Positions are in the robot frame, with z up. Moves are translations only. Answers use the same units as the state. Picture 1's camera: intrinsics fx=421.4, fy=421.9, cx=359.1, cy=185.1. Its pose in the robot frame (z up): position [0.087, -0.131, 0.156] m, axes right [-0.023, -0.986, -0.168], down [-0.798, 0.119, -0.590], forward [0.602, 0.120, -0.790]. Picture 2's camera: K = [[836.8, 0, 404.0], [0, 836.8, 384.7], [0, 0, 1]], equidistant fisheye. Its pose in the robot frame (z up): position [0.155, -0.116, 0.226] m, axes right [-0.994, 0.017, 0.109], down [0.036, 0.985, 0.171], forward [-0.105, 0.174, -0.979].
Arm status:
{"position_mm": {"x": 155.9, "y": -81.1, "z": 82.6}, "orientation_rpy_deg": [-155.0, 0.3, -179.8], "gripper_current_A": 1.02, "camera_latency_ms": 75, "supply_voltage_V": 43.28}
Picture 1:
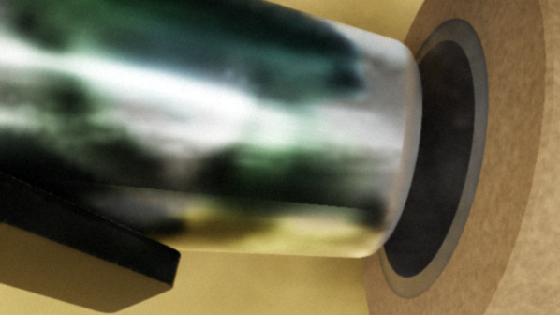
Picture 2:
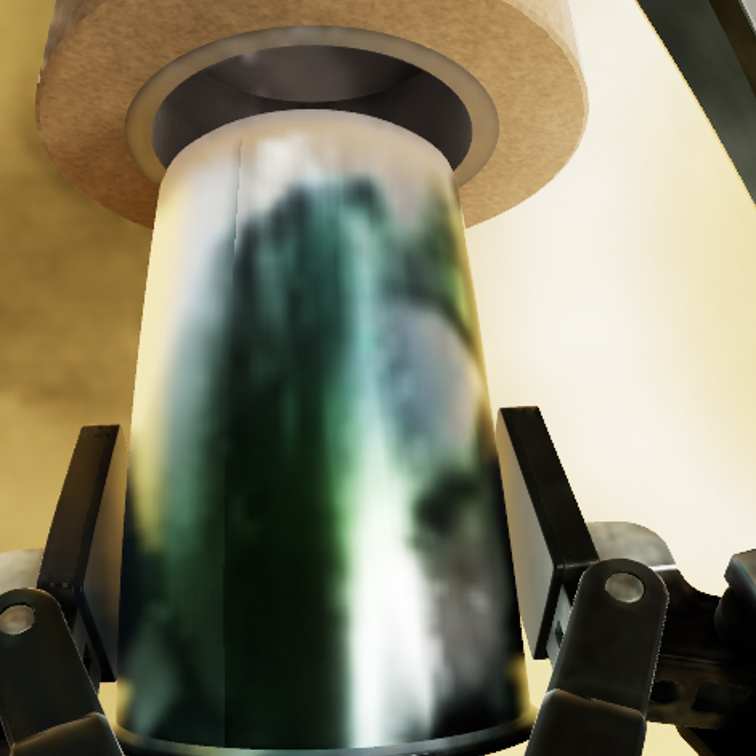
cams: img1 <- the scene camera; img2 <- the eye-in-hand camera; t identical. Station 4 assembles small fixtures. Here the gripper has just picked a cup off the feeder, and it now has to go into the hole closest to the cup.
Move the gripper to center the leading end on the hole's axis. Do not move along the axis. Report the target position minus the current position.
{"x": -0.4, "y": 0.0, "z": 0.0}
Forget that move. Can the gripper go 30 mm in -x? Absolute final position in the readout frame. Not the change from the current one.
{"x": 125.9, "y": -81.1, "z": 82.6}
